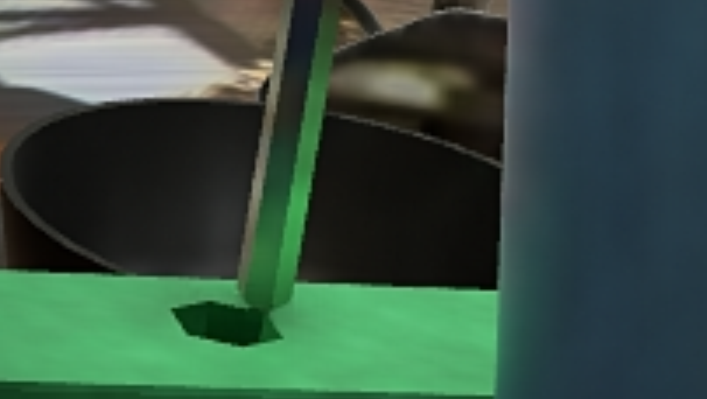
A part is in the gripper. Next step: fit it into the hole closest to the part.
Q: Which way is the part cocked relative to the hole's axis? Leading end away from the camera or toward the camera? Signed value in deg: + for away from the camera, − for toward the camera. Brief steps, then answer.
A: Leading end at (262, 303)
20 mm back along its center line: (297, 65)
If it were straight, that would be at (305, 69)
The difference has a component of 2.9 px away from the camera
At about 3.95 px/mm, that's 2.9 / 3.95 = 0.7 mm
Its upper end leans asin(0.7 / 20) = 2° that way, so its leading end points toward the camera
Answer: -2

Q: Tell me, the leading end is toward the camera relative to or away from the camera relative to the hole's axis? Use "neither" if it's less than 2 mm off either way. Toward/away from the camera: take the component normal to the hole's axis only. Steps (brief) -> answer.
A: Leading end at (262, 303), hole at (226, 323)
Gap along the axis ≈ 0.3 mm
Pushed straight in, it lands at (261, 306)
Its miss has a component of 23.0 px away from the camera
Scale that way ≈ 4.64 px/mm
Offset = 23.0 / 4.64 = 5.0 mm
Answer: Away

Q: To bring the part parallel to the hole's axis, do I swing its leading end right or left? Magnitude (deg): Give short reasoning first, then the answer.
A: Leading end at (262, 303)
20 mm back along its center line: (297, 65)
If it were straight, that would be at (305, 69)
The difference has a component of 8.4 px left
At about 12.72 px/mm, that's 8.4 / 12.72 = 0.7 mm
Its upper end leans asin(0.7 / 20) = 2° that way, so its leading end points right
Answer: 2° left
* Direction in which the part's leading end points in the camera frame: [-0.16, 0.96, 0.23]
